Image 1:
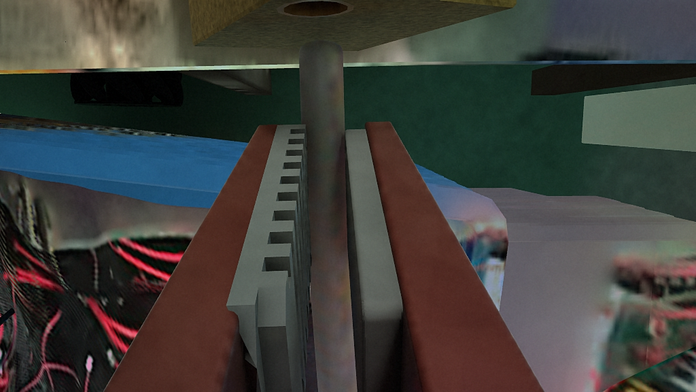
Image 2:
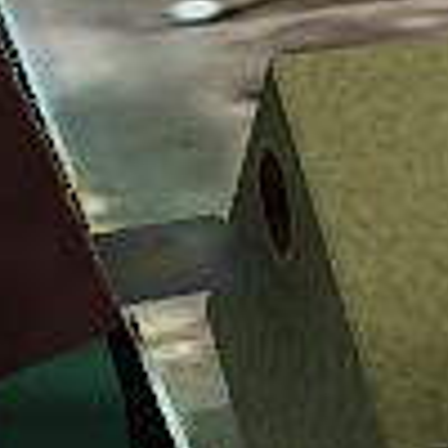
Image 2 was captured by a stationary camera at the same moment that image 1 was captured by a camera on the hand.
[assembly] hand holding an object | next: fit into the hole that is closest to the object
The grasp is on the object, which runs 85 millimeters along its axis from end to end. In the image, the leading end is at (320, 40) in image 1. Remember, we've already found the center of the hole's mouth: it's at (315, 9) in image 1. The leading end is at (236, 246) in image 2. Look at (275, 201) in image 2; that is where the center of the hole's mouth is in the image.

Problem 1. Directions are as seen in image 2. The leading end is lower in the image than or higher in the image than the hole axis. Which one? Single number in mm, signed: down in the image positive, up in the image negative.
3
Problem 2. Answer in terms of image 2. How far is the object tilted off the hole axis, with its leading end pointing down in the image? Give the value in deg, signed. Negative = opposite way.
-4.1
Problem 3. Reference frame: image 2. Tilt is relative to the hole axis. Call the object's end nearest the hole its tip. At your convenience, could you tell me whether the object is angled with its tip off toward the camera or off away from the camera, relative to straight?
Toward
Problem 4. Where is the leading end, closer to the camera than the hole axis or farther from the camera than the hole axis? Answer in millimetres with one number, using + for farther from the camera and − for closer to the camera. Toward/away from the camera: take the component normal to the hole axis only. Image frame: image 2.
2
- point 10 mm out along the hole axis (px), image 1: (320, 85)
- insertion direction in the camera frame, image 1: [-0.06, -0.99, -0.14]
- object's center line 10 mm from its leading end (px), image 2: (120, 271)
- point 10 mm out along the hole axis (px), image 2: (158, 216)
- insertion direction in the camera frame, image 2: [0.93, -0.18, 0.32]
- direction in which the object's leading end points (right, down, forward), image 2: [0.94, -0.24, 0.25]
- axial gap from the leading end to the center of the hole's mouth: 3 mm
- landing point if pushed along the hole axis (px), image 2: (275, 241)
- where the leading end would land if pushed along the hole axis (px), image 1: (318, 14)
